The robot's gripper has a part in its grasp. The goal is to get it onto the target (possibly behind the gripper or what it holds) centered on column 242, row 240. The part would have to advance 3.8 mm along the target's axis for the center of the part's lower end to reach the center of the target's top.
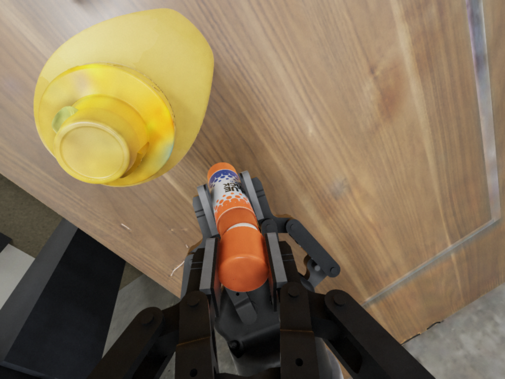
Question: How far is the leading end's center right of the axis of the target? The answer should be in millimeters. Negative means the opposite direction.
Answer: -0.7
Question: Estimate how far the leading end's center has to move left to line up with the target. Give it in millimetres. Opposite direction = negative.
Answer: -0.7
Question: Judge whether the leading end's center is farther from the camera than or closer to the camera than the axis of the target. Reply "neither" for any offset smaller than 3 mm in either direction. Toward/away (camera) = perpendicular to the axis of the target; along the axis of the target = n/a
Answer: neither
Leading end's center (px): [242, 244]
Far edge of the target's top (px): [246, 253]
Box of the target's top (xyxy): [224, 225, 259, 254]
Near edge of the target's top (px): [237, 226]
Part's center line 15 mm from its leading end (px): [243, 262]
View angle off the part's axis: 40.7 deg
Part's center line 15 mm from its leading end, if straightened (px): [247, 261]
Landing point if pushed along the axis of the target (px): [241, 240]
